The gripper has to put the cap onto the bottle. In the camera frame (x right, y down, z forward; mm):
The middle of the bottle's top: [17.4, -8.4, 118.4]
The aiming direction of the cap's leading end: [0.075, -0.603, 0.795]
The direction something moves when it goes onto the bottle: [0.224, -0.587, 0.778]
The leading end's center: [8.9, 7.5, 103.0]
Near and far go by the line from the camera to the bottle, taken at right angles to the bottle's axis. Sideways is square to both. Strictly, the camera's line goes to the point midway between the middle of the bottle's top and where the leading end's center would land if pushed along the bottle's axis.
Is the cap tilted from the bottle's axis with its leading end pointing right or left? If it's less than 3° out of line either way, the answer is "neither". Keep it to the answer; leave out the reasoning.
Left
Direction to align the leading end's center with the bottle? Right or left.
Right
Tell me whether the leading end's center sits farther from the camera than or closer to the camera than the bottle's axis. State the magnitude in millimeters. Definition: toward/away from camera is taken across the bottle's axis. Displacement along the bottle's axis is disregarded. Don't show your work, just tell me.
3.7 mm farther
